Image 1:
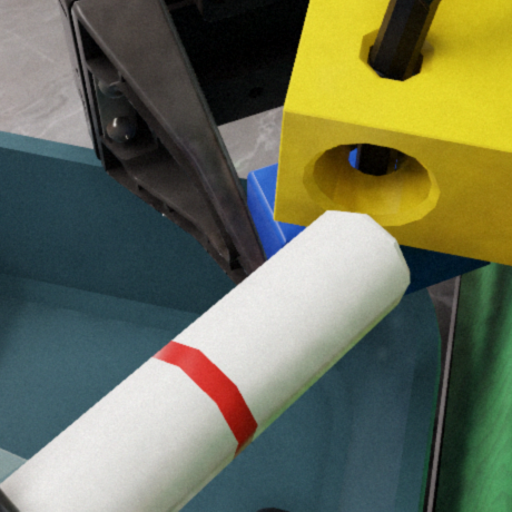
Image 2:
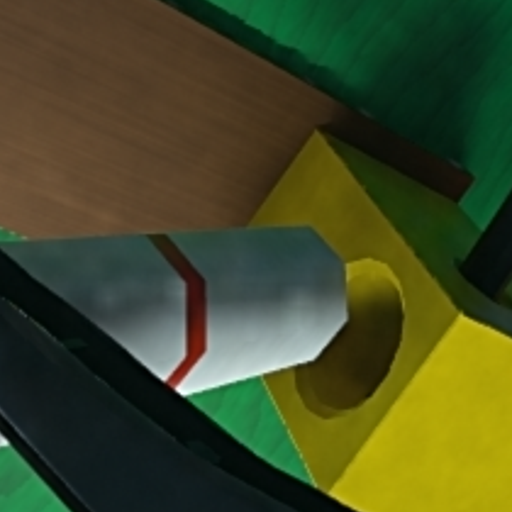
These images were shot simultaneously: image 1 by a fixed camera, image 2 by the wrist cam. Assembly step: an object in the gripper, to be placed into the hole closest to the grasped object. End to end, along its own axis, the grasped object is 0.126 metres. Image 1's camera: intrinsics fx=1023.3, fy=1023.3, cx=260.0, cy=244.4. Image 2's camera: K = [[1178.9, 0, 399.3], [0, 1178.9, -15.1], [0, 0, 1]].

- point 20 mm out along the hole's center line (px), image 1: [352, 286]
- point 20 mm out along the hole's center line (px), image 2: [240, 292]
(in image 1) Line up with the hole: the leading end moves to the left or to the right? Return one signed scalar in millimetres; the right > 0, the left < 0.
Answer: -1.9
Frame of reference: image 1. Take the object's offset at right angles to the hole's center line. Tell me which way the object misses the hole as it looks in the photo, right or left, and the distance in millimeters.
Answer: Right, 1.9 millimeters
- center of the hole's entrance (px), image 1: [370, 186]
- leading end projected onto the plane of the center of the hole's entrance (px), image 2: [351, 314]
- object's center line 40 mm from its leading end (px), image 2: [122, 318]
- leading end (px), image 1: [370, 250]
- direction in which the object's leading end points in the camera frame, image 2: [0.40, 0.16, 0.90]
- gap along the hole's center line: 11.0 mm
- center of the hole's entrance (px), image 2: [347, 336]
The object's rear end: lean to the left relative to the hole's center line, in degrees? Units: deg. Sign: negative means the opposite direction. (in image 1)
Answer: 32
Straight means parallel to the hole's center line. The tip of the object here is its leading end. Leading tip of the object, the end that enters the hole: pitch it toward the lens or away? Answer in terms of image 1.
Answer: Toward the lens
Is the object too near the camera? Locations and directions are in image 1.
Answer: No
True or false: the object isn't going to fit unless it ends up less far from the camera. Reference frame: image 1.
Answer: True
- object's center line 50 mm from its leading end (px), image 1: [147, 449]
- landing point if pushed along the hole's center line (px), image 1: [380, 197]
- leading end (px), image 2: [295, 290]
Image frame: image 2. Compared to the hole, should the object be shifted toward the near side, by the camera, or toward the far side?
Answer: Toward the near side, 0.9 mm.
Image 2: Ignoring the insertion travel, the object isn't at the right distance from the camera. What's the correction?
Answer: Bring it closer to the camera.
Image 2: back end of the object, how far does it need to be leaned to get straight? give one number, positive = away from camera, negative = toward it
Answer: +29°
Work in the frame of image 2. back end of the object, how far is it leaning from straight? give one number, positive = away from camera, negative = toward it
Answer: -29°
